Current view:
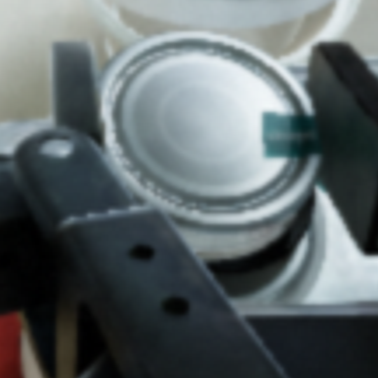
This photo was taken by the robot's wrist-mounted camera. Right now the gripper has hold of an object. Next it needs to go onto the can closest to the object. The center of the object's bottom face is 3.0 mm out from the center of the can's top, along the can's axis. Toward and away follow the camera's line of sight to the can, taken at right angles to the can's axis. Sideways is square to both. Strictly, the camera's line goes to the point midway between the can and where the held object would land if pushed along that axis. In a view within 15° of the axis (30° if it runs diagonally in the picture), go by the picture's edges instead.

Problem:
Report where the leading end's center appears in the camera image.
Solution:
[192, 159]
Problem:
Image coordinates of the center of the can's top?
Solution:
[216, 178]
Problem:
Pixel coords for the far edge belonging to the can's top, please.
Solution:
[245, 102]
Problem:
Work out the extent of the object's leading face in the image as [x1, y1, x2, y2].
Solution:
[79, 69, 304, 263]
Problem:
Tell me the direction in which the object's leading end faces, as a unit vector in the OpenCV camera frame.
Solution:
[-0.10, 0.63, 0.77]
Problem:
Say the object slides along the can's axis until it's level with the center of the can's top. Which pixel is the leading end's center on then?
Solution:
[189, 166]
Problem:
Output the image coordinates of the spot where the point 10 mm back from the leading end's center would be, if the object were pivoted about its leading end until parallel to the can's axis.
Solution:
[202, 131]
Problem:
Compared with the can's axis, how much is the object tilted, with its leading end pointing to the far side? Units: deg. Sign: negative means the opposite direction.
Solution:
-3
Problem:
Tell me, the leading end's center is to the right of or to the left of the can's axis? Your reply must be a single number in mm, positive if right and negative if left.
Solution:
-5.5
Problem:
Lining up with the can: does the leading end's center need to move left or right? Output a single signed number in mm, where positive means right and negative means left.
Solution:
+5.5
